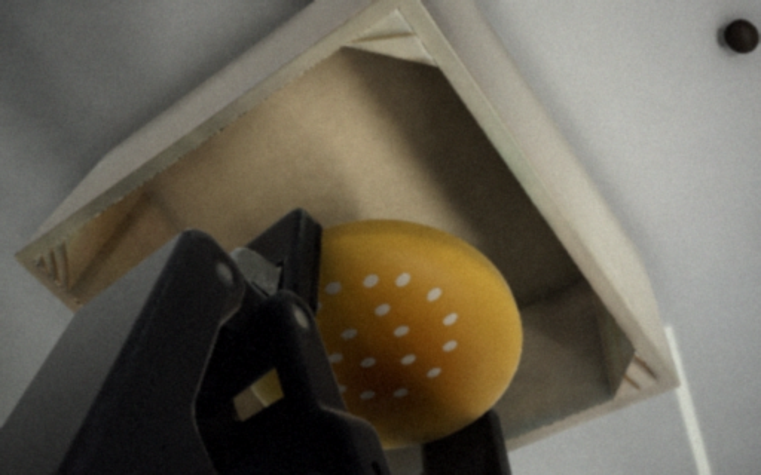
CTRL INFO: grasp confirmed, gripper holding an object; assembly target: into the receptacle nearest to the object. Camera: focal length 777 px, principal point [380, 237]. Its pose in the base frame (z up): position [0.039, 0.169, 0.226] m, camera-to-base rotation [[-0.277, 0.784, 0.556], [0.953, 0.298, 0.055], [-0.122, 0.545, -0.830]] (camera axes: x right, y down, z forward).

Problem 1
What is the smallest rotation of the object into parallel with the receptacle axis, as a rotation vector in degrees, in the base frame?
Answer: [7, 1, 0]

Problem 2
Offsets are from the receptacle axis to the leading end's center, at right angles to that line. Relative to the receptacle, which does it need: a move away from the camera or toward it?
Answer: away

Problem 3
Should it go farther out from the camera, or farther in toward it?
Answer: Farther out from the camera, 11.6 mm.

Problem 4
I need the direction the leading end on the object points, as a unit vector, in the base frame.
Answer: [0.02, -0.12, -0.99]

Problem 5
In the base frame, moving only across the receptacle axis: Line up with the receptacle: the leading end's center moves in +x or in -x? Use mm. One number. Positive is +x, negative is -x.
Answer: 12.5

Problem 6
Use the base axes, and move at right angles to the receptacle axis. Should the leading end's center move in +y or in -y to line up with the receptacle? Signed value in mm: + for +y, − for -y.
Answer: -8.5

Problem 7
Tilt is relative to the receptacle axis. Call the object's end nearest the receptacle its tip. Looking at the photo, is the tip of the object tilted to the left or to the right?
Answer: To the left.

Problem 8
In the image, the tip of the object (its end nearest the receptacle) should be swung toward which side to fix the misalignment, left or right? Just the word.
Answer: right
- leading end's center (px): [379, 329]
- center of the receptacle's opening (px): [343, 320]
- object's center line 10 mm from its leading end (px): [379, 357]
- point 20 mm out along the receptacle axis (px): [331, 370]
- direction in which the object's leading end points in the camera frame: [0.00, -0.56, 0.83]
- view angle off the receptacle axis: 41°
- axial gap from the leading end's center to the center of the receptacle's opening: 14.0 mm
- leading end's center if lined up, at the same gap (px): [335, 354]
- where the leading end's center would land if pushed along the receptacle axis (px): [386, 295]
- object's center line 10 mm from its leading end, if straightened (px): [374, 356]
